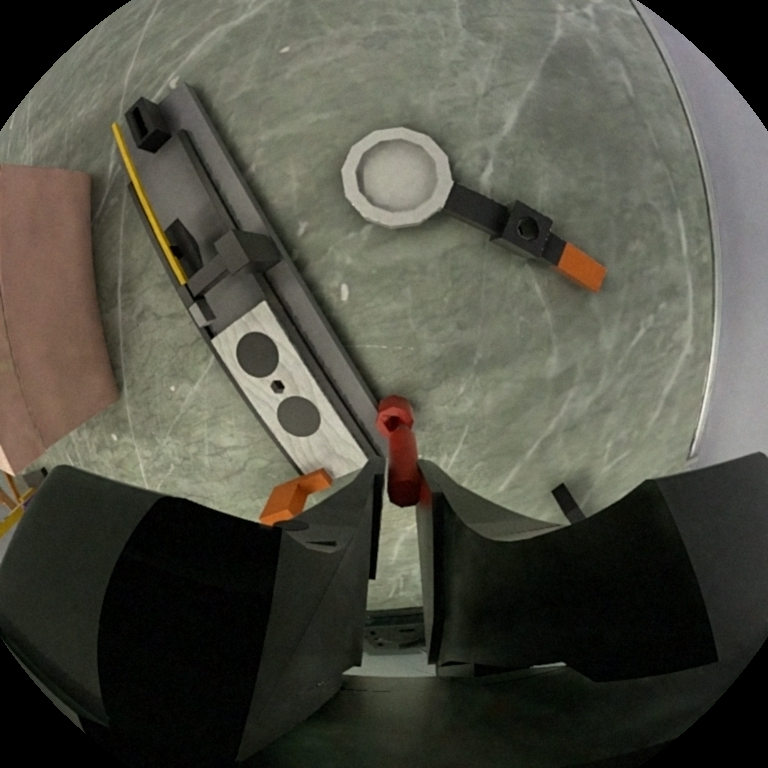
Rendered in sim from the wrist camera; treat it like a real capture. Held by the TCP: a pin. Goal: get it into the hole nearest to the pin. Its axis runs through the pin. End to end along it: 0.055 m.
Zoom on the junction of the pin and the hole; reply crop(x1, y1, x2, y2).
crop(360, 390, 460, 490)
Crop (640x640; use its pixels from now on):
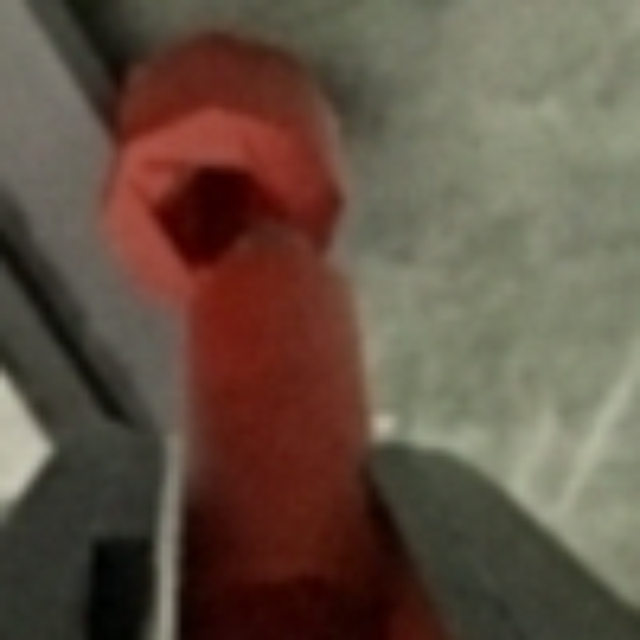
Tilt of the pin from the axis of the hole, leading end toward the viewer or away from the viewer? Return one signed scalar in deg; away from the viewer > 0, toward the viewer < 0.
4
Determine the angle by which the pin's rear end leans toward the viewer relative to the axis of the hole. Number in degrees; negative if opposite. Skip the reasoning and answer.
4
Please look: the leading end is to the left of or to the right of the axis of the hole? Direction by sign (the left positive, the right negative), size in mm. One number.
-3.8
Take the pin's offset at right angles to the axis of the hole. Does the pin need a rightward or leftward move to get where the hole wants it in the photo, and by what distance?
Leftward, 3.8 mm
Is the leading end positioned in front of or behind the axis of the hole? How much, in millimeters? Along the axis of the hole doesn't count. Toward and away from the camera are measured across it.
1.7 mm behind
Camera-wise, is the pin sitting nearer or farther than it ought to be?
farther
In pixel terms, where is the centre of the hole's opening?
[222, 215]
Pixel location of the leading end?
[271, 241]
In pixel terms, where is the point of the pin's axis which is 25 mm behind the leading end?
[278, 399]
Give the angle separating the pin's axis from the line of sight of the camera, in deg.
25
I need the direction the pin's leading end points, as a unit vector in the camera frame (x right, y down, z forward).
[0.03, -0.29, 0.96]
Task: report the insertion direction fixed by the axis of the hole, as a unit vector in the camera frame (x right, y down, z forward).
[0.04, -0.36, 0.93]
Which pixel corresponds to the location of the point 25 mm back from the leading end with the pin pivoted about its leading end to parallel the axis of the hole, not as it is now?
[277, 421]
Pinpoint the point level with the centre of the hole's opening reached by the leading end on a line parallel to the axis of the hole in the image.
[271, 234]
